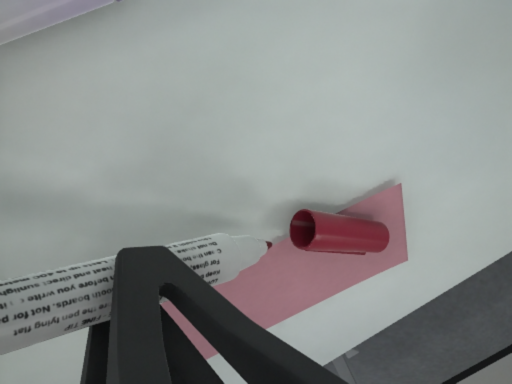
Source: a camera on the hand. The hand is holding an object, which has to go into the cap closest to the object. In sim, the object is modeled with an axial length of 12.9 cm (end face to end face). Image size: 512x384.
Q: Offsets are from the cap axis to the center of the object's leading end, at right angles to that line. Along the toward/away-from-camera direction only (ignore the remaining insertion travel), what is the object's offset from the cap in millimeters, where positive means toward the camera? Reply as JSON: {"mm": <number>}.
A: {"mm": -4.9}
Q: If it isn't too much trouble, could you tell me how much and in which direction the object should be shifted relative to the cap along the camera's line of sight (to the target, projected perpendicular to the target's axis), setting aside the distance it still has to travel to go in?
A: 4.9 mm toward the camera
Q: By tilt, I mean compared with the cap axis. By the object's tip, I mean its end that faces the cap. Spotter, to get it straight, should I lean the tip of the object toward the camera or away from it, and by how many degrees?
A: Toward the camera, 11°
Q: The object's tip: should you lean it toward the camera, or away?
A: toward
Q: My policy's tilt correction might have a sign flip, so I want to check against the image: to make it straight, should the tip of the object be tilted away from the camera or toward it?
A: The tip should be tilted toward the camera.
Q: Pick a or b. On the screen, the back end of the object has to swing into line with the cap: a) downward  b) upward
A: b
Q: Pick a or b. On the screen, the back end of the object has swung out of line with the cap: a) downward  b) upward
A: a
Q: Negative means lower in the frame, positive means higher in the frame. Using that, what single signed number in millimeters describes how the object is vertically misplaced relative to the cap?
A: -6.5 mm
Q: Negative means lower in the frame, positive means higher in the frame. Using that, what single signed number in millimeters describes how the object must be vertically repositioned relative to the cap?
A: +6.5 mm
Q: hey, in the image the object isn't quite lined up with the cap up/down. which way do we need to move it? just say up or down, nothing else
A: up
